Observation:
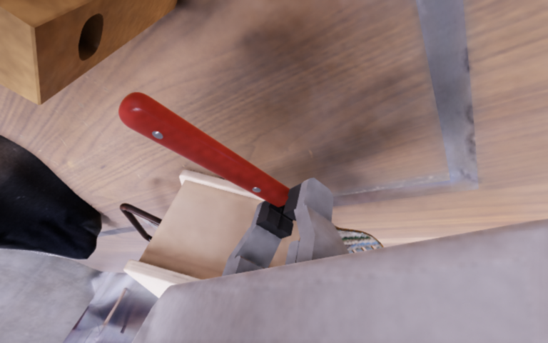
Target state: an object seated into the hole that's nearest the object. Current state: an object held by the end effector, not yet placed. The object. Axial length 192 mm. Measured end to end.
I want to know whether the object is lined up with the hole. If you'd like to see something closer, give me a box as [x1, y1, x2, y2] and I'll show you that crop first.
[0, 0, 260, 260]
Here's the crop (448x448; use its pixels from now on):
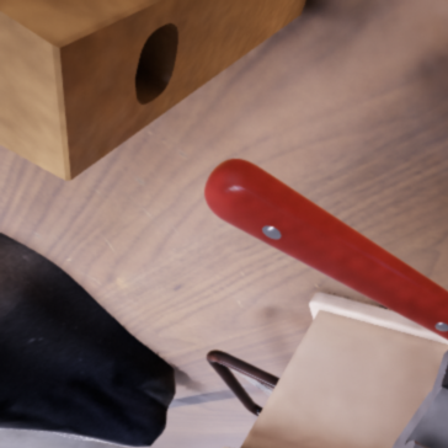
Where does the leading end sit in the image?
(210, 175)
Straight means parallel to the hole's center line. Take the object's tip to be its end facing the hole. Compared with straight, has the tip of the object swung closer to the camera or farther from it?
closer
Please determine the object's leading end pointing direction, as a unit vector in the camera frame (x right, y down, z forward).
[-0.76, -0.50, -0.42]
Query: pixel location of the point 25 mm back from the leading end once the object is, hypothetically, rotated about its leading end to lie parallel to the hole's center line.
(312, 239)
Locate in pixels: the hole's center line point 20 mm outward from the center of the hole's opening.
(253, 132)
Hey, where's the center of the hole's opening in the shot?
(156, 66)
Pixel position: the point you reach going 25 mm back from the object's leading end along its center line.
(313, 238)
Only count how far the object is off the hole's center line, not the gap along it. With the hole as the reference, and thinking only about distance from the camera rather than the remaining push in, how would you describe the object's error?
Further from the camera than the target
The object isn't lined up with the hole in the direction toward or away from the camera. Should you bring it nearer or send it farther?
Nearer
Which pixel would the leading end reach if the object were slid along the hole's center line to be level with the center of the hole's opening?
(130, 125)
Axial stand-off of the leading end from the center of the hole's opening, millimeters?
16.7 mm
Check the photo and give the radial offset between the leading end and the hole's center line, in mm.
14.0
